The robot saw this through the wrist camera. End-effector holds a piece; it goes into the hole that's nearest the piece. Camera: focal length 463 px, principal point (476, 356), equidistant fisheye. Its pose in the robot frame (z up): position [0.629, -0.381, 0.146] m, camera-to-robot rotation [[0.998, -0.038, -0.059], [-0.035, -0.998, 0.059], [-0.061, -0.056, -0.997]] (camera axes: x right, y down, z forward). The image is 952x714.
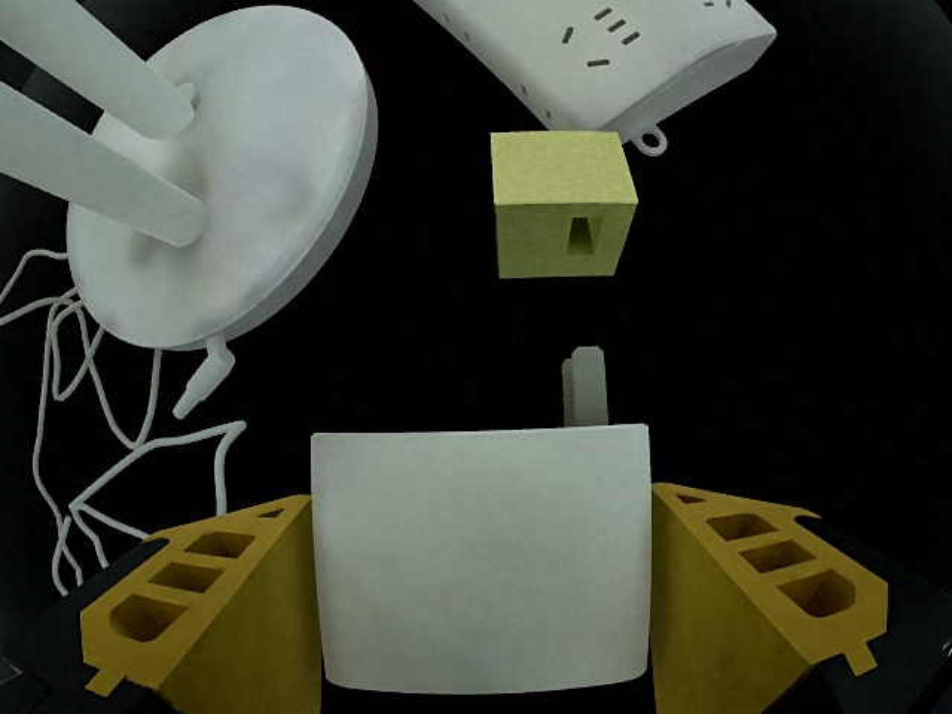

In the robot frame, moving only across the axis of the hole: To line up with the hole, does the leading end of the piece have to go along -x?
No
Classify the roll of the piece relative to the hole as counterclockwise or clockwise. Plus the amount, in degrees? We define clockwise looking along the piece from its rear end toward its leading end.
Clockwise, 3°
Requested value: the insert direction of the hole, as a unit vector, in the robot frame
[0.00, 0.94, -0.33]
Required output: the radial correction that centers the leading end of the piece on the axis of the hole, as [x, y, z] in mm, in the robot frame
[4.4, 0.1, 0.4]
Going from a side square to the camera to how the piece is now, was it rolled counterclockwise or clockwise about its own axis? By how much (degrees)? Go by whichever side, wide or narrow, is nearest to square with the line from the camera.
Clockwise, 12°
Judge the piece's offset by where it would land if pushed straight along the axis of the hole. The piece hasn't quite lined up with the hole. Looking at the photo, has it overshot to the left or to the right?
It has overshot to the left.
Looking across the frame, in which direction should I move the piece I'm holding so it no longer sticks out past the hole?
To the right.
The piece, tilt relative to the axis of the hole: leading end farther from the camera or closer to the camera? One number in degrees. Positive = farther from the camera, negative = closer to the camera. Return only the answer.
-12
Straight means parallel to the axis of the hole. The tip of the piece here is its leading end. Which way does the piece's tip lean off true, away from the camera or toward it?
Toward
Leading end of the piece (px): (580, 353)
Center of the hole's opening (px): (583, 237)
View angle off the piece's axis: 79°
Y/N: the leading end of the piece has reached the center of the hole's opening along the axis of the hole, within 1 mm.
No
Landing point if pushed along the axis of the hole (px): (566, 238)
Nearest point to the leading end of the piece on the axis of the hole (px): (601, 351)
